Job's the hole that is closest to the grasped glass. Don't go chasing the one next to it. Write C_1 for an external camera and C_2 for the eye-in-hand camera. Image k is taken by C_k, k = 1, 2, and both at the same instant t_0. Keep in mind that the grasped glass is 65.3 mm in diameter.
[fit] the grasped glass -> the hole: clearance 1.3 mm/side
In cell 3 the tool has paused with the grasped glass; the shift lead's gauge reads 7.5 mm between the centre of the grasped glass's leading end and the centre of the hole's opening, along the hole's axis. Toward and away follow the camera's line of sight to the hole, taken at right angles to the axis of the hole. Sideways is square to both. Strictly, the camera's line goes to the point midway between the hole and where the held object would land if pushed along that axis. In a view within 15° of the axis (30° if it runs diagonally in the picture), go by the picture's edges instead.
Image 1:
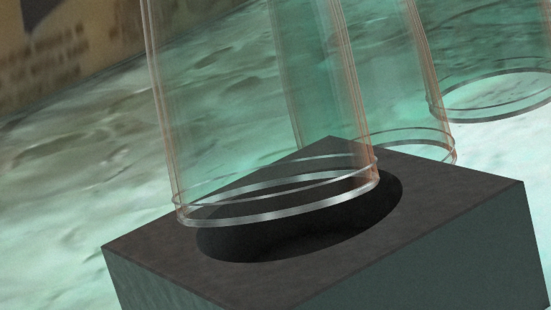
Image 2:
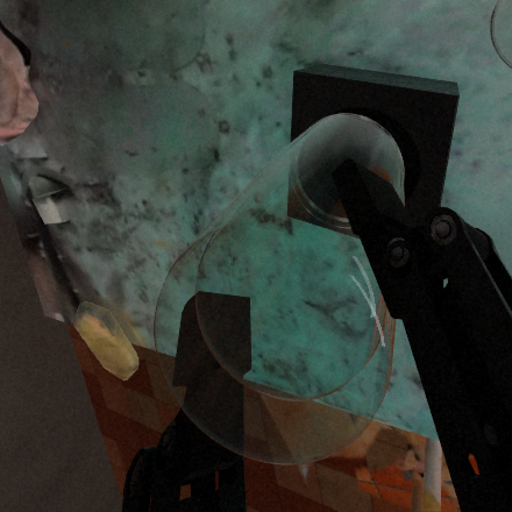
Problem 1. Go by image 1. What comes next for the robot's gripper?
Tilt the grasped glass's back end 4° left and 12° towards the camera, pivoting on its leading end. Move the grasped glass 5.0 mm right and 4.9 mm away from the camera. Then guide it straight in.
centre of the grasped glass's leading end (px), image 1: (278, 200)
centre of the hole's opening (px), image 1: (298, 211)
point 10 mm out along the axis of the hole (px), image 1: (290, 183)
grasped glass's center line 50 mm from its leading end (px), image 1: (246, 42)
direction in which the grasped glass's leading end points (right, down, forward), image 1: [0.20, 0.97, 0.13]
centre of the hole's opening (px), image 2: (362, 161)
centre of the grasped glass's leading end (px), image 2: (347, 167)
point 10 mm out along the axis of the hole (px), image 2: (357, 169)
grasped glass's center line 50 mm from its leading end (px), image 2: (328, 208)
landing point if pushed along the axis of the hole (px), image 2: (351, 162)
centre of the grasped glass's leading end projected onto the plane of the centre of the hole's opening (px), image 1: (284, 221)

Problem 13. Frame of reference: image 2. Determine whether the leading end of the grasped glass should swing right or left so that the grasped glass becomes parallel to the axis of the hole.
right

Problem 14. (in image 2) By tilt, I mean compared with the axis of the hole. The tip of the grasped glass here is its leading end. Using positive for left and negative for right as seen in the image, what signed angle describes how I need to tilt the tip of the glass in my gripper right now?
-5°
